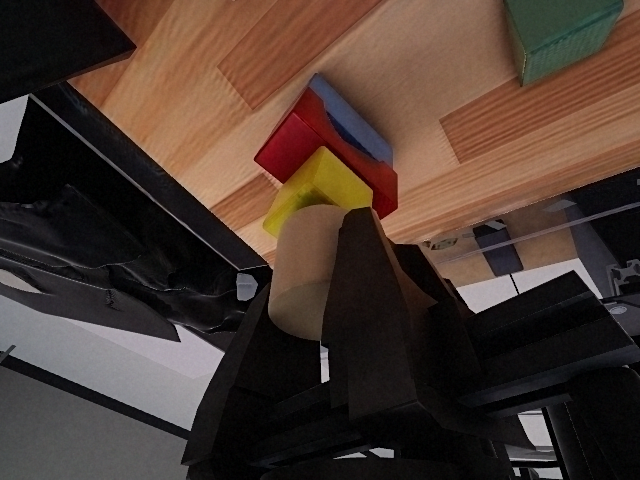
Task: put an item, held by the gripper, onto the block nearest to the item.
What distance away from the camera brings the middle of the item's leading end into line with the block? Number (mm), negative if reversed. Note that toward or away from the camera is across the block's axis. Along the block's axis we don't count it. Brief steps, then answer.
Leading end at x=322, y=239, block at x=312, y=233
Gap along the axis ≈ 7.3 mm
Pushed straight on, it lands at x=326, y=224
Its miss has a component of 11.7 px nearer to the camera
Scale that way ≈ 2.06 px/mm
Offset = 11.7 / 2.06 = 5.7 mm
Answer: 5.7
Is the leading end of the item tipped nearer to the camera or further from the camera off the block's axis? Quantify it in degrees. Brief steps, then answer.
If it were straight, the item would be seen about 45° from end-on
It's seen about 43° from end-on
Its tail end leans 45 - 43 = 2° nearer to the camera, so its leading end points further from the camera
Answer: 2° further
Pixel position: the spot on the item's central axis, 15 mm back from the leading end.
x=323, y=274
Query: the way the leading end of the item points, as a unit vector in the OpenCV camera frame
[-0.01, -0.69, 0.73]
